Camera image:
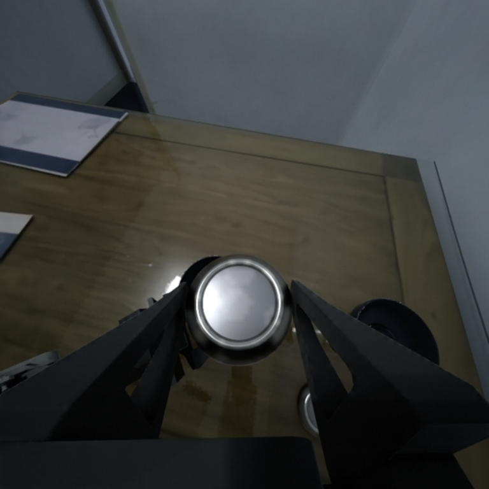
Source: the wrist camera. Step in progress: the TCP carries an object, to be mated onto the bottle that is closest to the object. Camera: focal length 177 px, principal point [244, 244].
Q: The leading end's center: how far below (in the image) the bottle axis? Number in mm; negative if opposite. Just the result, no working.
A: 15.7
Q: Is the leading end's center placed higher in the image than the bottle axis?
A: no
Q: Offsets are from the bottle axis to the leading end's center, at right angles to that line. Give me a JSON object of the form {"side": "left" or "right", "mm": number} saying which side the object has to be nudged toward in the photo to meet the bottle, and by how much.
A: {"side": "left", "mm": 21.5}
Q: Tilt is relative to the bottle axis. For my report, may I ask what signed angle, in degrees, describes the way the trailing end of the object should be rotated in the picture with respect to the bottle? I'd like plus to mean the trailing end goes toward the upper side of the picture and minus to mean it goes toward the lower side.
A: -4°
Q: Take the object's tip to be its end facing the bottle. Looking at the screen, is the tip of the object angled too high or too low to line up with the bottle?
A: Too low
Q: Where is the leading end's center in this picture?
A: [239, 303]
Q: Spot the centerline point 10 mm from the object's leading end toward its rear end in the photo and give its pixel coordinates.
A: [239, 299]
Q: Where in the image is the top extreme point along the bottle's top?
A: [216, 254]
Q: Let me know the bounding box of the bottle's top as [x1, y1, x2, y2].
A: [176, 255, 249, 328]
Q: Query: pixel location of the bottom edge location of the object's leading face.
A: [238, 366]
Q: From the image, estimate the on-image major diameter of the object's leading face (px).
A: 109
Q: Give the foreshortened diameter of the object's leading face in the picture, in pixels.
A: 103
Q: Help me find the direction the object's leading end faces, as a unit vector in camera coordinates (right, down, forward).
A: [-0.02, 0.51, 0.86]
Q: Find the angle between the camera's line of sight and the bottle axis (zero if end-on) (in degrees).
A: 15
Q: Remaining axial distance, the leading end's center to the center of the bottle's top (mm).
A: Can't tell exactly from nearly end-on: about 19 to 35 mm. A side view would help.
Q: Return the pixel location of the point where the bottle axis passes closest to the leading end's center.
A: [207, 278]
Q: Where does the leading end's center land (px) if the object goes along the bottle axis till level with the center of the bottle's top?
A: [239, 309]
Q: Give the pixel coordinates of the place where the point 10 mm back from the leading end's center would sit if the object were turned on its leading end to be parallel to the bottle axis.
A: [239, 301]
